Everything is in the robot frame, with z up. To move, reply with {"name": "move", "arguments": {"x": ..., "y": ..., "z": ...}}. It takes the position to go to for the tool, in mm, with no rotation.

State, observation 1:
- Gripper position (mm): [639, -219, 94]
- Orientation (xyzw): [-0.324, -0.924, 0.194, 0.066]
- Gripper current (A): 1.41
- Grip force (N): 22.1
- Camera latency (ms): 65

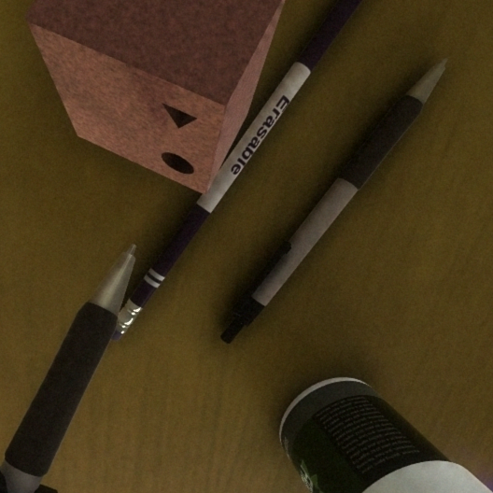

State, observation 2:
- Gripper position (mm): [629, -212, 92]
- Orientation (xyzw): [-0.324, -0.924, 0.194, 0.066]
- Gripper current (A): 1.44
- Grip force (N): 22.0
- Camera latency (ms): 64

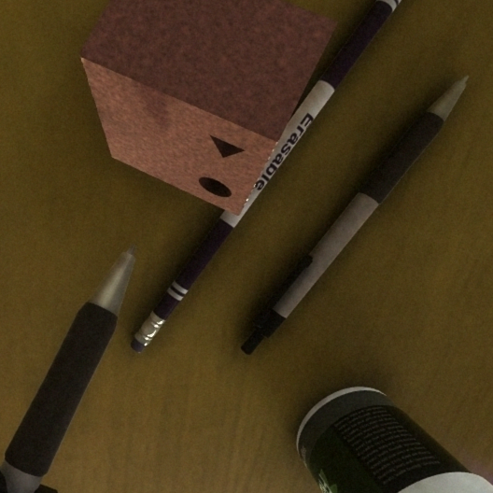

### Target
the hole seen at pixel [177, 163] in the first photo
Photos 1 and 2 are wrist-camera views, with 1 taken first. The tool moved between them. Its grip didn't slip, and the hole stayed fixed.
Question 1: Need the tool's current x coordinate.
629

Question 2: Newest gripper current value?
1.44 A
